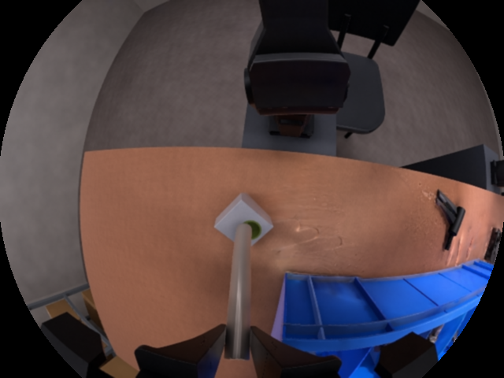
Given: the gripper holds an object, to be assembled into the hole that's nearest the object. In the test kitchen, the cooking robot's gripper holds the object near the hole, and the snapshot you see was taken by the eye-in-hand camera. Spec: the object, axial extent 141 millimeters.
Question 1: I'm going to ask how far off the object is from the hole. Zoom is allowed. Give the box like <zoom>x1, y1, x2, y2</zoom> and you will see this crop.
<zoom>190, 180, 290, 280</zoom>
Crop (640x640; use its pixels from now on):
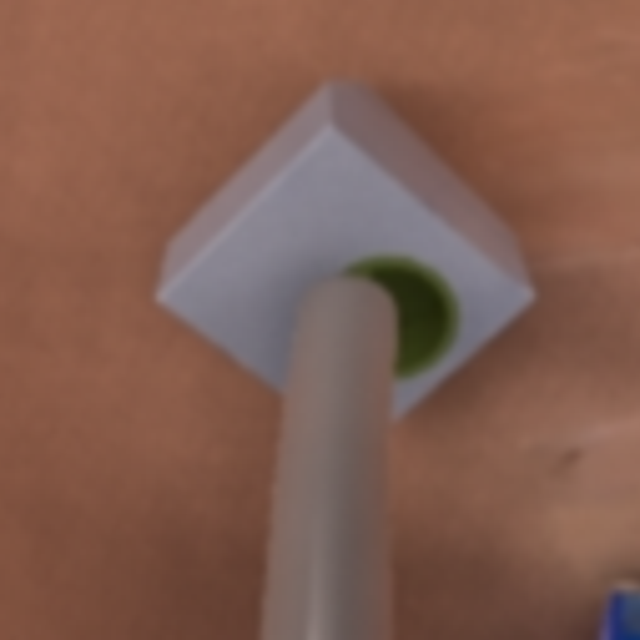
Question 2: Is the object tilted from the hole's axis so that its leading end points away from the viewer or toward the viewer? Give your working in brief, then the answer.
Leading end at x=348, y=306
50 mm back along its center line: x=333, y=535
If it were straight, that would be at x=360, y=480
The difference has a component of 60.5 px away from the viewer
At about 4.97 px/mm, that's 60.5 / 4.97 = 12.2 mm
Its rear end leans asin(12.2 / 50) = 14° that way, so its leading end points toward the viewer
=> toward
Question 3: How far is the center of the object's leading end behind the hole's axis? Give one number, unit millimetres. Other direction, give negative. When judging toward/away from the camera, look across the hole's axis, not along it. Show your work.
Leading end at x=348, y=306, hole at x=388, y=320
Gap along the axis ≈ 7.6 mm
Pushed straight in, it lands at x=346, y=285
Its miss has a component of 38.6 px toward the viewer
Scale that way ≈ 4.47 px/mm
Offset = 38.6 / 4.47 = 8.6 mm
=> -8.6
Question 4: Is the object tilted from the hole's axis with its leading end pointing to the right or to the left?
right
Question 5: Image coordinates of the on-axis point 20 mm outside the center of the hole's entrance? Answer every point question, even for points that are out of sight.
x=396, y=378
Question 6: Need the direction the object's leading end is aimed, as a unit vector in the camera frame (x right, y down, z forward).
[0.01, -0.54, 0.84]
